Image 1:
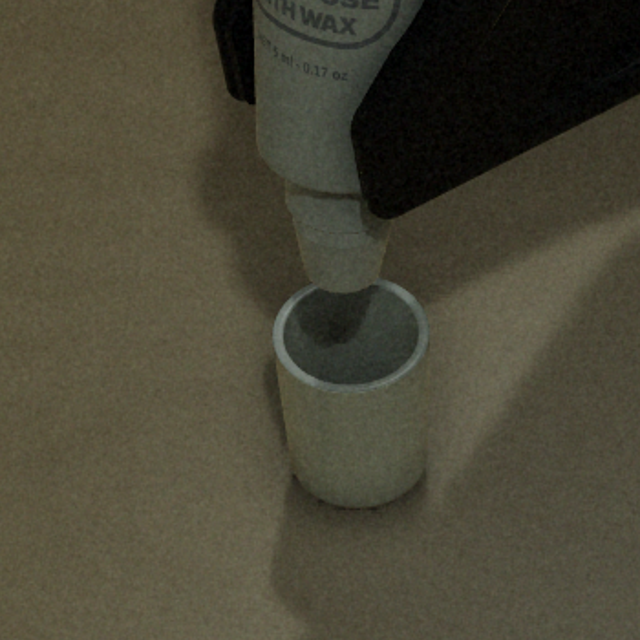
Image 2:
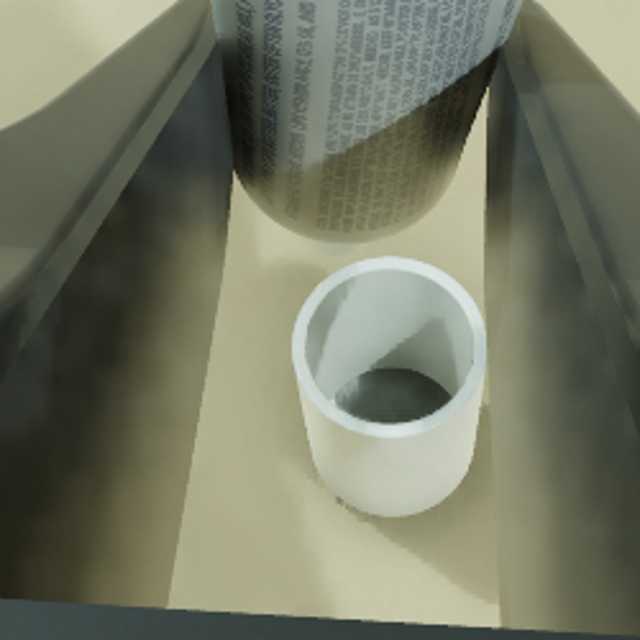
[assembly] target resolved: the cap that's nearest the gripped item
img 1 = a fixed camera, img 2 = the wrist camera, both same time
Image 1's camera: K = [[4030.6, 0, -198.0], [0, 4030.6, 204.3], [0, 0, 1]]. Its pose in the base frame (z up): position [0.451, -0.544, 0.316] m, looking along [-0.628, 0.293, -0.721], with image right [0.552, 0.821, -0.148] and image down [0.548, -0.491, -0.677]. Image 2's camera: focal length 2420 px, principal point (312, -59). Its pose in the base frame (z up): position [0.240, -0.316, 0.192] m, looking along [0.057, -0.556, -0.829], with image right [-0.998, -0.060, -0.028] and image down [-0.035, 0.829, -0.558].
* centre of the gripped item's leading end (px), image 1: (342, 273)
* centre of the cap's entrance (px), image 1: (350, 332)
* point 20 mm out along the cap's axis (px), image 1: (339, 191)
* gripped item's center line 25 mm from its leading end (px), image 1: (343, 57)
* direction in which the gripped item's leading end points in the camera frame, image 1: [0.08, 0.78, 0.62]
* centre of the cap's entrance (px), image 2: (389, 345)
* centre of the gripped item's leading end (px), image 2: (333, 213)
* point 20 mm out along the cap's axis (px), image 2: (389, 225)
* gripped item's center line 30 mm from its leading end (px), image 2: (359, 50)
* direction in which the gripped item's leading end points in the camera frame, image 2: [-0.05, 0.44, 0.90]
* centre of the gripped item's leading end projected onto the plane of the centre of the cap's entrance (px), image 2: (337, 301)
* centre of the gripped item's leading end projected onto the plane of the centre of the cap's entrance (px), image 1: (350, 376)

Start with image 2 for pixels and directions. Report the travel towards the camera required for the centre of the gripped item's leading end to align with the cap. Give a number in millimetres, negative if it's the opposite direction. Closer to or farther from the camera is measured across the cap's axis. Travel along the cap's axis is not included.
3.8

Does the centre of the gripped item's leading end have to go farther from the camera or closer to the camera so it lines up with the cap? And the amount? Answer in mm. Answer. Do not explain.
closer, 3.8 mm

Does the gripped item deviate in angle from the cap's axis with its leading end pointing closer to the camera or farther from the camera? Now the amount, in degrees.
farther, 8°

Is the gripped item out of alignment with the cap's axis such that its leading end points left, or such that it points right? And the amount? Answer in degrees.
left, 4°

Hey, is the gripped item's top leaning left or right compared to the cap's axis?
right
